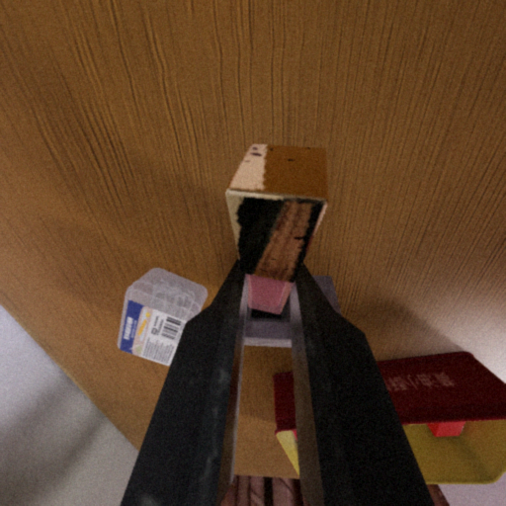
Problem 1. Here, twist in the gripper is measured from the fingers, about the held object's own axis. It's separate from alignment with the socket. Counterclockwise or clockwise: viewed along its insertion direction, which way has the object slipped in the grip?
It has slipped clockwise in the grip.

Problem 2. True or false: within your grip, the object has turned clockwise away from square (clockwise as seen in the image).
True

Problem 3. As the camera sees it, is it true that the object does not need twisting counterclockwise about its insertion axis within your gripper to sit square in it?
No

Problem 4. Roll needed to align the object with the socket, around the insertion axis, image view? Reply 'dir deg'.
ccw 10

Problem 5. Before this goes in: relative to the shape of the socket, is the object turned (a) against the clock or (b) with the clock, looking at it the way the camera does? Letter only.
b
